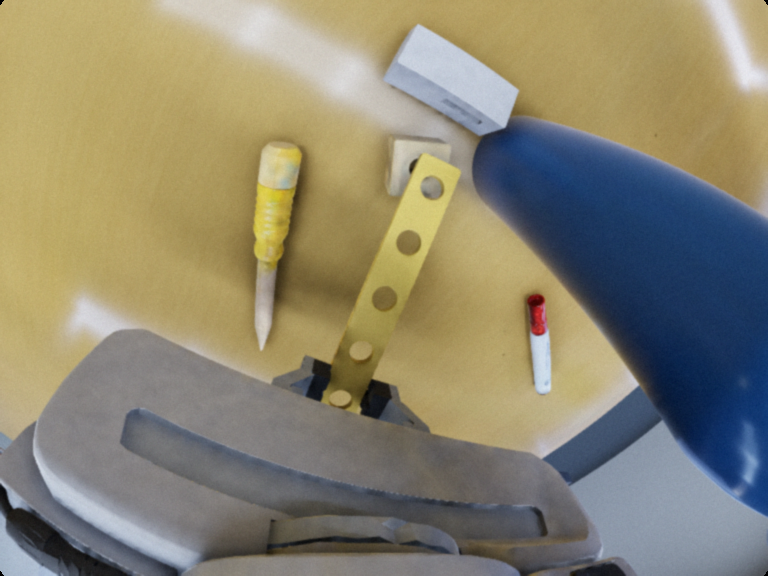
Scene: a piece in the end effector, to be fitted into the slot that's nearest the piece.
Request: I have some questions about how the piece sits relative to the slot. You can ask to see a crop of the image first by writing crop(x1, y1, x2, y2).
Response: crop(340, 80, 600, 340)
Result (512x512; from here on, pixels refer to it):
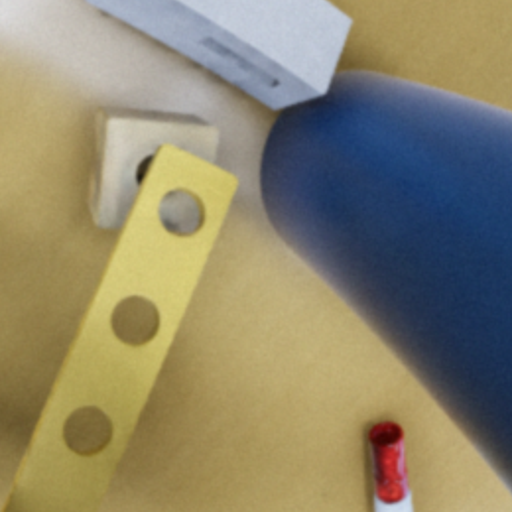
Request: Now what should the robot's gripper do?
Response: Roll the piece 7° clockwise, as seen from its back end. Shift the piece 6.3 mm toward the viewer. Then guide it straight in.
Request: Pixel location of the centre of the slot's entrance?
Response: (240, 62)
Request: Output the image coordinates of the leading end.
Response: (201, 160)
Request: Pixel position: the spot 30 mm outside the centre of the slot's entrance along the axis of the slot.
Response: (199, 158)
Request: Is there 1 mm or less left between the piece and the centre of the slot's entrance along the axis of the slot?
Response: no
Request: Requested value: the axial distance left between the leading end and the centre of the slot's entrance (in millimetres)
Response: 28.1
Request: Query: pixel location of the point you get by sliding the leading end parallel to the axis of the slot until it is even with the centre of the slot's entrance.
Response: (238, 72)
